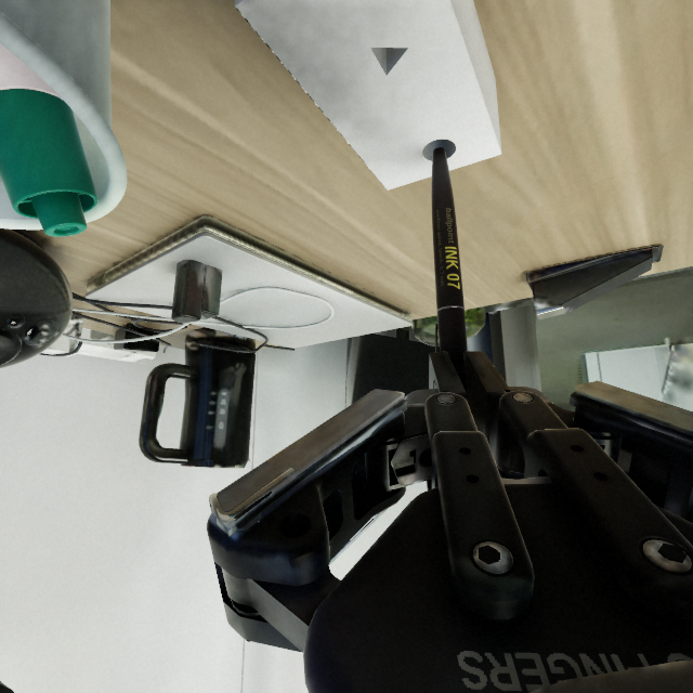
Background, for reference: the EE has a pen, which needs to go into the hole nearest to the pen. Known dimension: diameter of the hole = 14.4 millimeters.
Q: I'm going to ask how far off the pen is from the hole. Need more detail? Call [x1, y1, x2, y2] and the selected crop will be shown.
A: [380, 80, 510, 210]
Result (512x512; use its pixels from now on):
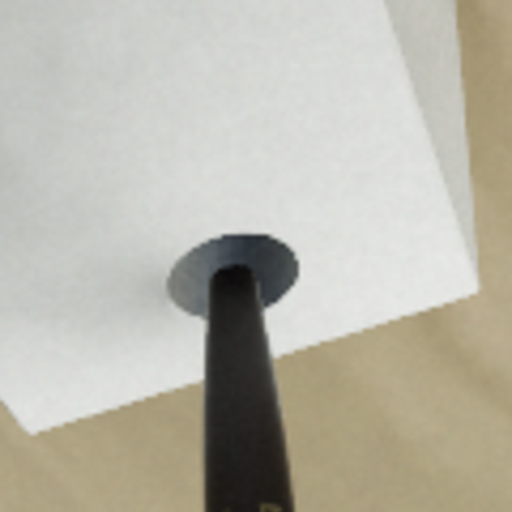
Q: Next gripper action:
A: It's lined up and straight, so push it straight in.
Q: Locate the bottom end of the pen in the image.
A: (232, 281)
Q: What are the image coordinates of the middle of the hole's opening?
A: (232, 277)
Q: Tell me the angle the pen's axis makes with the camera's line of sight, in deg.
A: 53 deg
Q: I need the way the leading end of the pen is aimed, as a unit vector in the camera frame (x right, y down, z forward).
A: [-0.01, -0.97, 0.24]
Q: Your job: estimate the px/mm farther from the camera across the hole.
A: 5.9
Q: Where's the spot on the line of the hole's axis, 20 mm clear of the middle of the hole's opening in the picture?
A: (240, 437)
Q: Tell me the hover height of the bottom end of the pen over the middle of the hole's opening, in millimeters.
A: 0.3 mm
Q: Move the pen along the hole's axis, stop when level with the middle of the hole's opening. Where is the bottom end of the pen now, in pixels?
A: (231, 278)
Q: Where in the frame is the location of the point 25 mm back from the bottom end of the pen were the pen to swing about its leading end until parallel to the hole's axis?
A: (241, 481)
